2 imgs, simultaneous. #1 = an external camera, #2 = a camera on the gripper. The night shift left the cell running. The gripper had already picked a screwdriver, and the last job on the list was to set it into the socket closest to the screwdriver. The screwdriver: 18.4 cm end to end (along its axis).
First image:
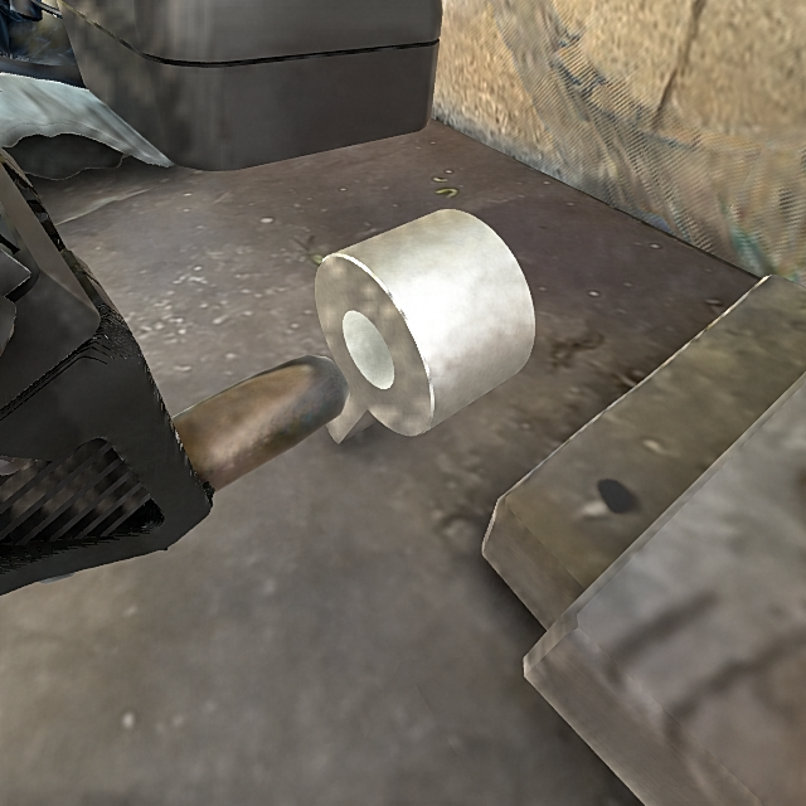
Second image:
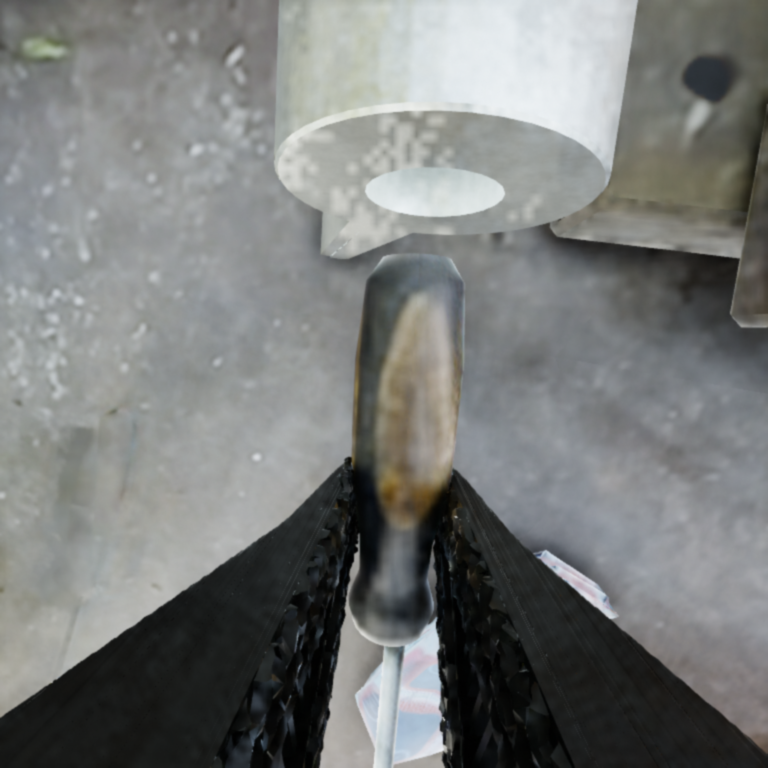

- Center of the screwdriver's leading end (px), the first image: (338, 377)
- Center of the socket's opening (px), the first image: (367, 351)
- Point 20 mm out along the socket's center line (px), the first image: (309, 381)
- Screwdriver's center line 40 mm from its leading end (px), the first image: (214, 444)
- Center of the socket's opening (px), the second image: (433, 196)
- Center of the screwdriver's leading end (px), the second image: (417, 254)
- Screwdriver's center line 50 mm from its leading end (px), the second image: (399, 477)
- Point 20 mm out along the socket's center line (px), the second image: (423, 302)
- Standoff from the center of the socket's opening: 9.7 mm
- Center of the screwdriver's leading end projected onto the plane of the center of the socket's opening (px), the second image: (421, 206)
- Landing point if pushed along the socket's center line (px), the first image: (364, 363)

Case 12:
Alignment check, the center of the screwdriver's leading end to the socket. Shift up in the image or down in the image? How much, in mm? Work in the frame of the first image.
Up, 2.7 mm

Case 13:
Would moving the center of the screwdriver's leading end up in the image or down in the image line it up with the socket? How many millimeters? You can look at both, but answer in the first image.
Up, 2.7 mm

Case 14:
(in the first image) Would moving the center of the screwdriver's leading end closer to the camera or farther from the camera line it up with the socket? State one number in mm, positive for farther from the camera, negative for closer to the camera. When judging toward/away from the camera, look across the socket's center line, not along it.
-6.1

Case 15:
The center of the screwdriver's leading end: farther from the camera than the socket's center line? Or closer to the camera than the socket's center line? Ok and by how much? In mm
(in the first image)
Farther, 6.1 mm
